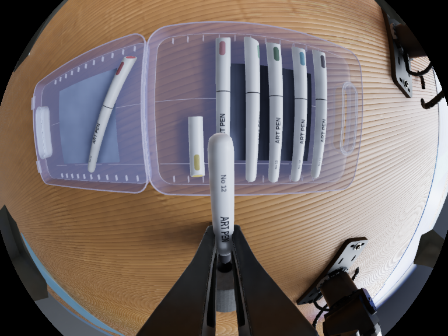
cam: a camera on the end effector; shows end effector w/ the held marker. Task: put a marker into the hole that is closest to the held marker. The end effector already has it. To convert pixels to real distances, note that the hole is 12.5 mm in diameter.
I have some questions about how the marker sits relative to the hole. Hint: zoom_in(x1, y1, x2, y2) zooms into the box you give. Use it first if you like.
zoom_in(160, 200, 260, 300)
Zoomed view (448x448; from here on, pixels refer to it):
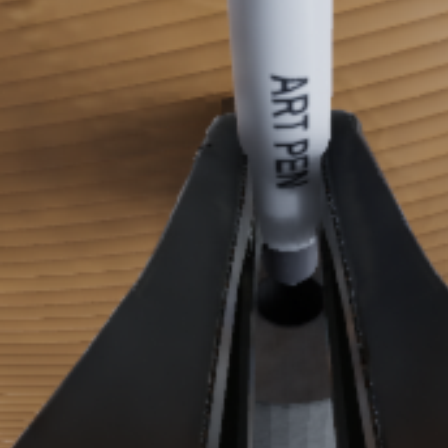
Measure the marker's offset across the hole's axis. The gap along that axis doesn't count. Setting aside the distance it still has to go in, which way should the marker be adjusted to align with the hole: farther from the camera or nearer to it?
Nearer
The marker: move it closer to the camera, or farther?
Closer
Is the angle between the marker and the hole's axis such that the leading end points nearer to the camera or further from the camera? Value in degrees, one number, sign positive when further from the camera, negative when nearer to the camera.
15
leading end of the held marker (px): (290, 281)
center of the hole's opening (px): (290, 298)
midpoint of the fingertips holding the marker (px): (284, 140)
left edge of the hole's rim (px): (253, 298)
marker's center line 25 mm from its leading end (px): (288, 215)
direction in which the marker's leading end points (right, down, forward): [0.01, 0.85, 0.53]
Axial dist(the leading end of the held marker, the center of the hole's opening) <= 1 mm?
yes
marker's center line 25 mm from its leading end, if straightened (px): (290, 182)
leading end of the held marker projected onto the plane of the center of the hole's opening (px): (290, 283)
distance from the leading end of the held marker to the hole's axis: 3.5 mm
